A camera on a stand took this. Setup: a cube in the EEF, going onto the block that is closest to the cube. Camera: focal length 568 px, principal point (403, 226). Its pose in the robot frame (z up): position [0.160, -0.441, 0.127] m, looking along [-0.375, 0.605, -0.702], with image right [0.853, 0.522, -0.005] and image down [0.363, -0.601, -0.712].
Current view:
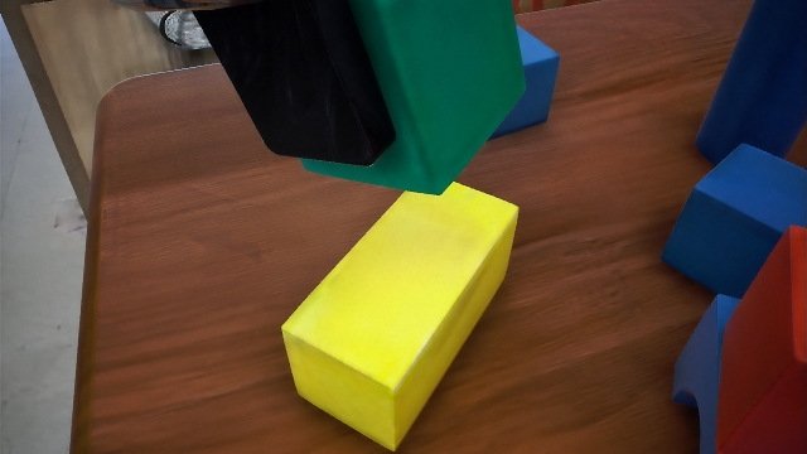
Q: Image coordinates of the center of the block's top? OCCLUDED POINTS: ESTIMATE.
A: (411, 260)
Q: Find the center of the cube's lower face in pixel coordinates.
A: (415, 131)
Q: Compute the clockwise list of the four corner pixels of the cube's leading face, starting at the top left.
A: (303, 173), (397, 83), (529, 89), (441, 199)
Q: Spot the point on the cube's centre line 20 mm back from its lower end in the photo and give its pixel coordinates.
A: (378, 20)
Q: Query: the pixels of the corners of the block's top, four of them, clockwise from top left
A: (423, 169), (521, 205), (394, 391), (278, 326)
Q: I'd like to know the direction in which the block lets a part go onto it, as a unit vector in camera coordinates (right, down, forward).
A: [0.01, 0.71, 0.70]
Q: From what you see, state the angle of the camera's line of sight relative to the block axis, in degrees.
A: 42°
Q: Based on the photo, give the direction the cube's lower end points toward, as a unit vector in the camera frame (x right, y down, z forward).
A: [0.29, 0.73, 0.62]
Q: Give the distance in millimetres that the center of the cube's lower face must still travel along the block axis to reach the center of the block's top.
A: 40.0 mm
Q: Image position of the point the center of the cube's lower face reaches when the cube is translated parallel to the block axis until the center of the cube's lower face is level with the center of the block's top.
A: (413, 282)
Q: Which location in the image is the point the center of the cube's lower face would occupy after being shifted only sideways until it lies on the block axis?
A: (413, 110)
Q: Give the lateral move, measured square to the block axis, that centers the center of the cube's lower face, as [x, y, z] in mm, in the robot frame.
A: [-3.8, 5.4, 0.0]
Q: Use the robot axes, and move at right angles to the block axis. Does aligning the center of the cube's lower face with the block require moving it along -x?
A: Yes
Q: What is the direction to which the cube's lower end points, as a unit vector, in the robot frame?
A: [0.28, 0.09, -0.96]
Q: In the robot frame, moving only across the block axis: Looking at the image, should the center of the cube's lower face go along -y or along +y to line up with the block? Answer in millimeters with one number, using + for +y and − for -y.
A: +5.4
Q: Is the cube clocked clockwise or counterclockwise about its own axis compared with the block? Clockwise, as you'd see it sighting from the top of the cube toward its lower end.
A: Clockwise
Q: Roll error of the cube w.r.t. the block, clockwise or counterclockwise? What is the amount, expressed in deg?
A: Clockwise, 3°
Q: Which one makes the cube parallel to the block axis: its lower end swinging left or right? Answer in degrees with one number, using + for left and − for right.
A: +17
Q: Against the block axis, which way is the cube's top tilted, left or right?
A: Left
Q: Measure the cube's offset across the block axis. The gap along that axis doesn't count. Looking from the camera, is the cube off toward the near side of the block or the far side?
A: Near side
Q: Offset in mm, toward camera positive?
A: 6.6 mm
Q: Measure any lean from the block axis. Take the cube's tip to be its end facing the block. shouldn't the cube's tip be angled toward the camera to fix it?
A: no
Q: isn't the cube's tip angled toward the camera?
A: yes
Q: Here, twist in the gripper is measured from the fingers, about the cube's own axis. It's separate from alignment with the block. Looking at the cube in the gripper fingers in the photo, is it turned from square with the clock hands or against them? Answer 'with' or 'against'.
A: with
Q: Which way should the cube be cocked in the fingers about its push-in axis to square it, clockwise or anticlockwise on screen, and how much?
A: anticlockwise, 2°
